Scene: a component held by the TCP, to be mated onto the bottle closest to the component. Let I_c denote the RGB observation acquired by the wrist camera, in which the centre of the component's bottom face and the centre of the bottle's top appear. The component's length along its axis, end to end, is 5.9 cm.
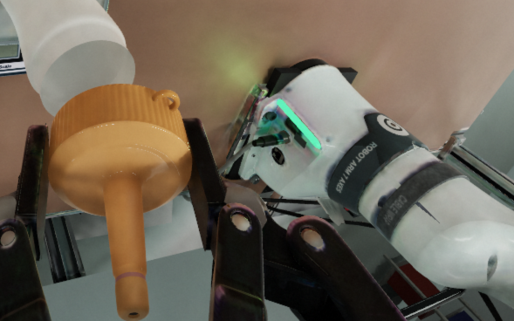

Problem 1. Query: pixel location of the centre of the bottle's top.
(80, 65)

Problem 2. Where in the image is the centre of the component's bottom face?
(117, 133)

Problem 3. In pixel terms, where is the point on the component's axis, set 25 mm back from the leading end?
(122, 192)

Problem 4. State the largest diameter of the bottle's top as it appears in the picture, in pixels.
101

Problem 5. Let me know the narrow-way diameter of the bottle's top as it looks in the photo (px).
75

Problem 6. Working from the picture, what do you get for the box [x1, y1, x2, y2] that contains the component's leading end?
[50, 83, 183, 175]

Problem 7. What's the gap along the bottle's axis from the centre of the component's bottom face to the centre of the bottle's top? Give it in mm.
45.4 mm

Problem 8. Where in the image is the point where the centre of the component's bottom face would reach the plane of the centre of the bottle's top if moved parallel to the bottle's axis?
(82, 64)

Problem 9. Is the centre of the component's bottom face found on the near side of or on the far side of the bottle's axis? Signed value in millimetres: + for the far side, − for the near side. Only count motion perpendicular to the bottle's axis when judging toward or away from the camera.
-0.1

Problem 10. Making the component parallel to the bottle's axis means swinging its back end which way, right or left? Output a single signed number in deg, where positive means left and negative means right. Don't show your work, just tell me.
-17

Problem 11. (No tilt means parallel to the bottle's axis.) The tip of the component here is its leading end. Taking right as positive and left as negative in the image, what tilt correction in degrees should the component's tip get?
-17°
